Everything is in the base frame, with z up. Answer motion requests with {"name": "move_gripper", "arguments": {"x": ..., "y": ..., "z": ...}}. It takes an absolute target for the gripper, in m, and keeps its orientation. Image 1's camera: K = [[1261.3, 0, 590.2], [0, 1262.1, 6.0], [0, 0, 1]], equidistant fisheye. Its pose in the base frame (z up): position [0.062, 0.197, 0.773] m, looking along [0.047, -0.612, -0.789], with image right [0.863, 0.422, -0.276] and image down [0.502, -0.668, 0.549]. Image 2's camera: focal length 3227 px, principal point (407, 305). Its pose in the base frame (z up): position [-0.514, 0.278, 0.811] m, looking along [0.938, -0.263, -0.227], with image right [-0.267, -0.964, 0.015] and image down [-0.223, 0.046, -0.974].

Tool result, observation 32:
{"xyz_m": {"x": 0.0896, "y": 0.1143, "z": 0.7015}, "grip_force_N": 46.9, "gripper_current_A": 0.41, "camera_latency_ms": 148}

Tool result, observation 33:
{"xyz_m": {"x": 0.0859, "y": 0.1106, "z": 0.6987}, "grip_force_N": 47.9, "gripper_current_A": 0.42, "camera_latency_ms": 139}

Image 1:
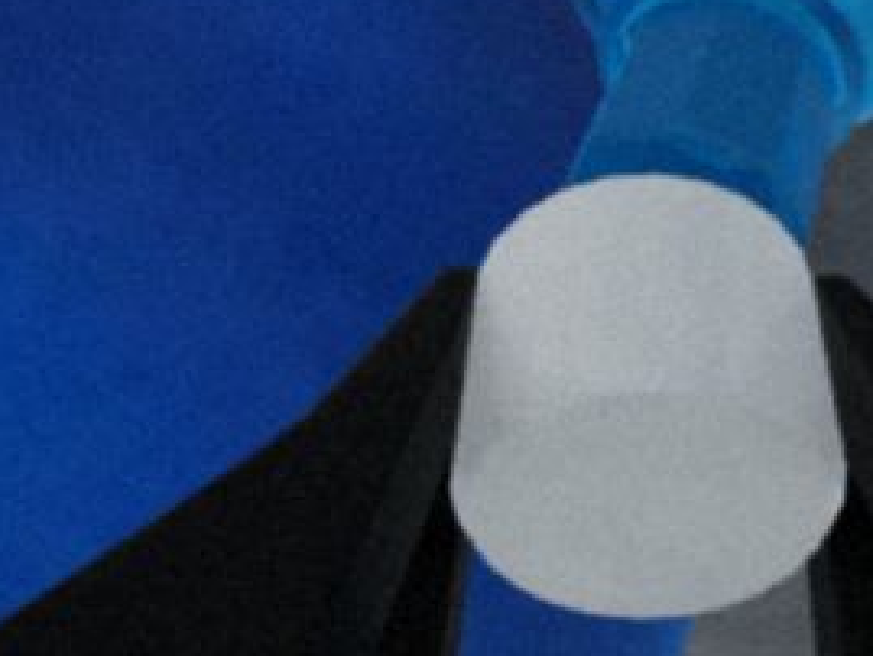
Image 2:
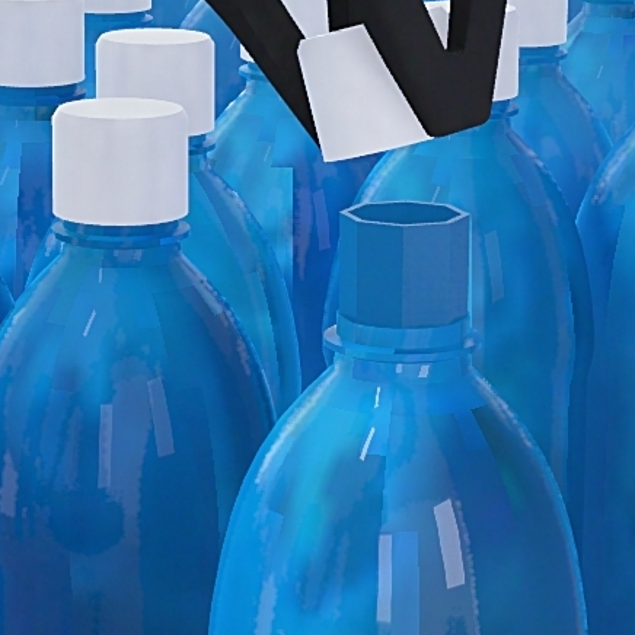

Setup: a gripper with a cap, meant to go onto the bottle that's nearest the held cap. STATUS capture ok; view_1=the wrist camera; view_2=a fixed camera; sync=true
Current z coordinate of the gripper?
0.6987
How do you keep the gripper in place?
{"name": "move_gripper", "arguments": {"x": 0.0859, "y": 0.1106, "z": 0.6987}}
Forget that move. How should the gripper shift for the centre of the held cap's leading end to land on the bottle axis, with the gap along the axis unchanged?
{"name": "move_gripper", "arguments": {"x": 0.0869, "y": 0.1092, "z": 0.6987}}
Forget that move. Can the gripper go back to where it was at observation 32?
{"name": "move_gripper", "arguments": {"x": 0.0896, "y": 0.1143, "z": 0.7015}}
